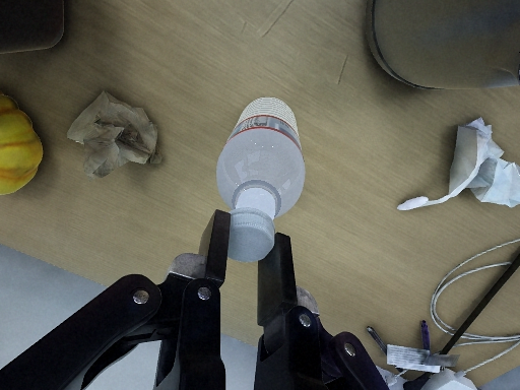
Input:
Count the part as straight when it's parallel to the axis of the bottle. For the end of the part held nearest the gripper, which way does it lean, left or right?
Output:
right

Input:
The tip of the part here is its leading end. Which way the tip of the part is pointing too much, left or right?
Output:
It points too much to the left.

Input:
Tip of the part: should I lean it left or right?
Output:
Right.

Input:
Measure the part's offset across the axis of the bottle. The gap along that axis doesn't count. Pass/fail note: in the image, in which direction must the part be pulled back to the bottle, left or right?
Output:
Right

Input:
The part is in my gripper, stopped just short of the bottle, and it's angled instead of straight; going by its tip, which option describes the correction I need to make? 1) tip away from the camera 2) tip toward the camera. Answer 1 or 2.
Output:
1
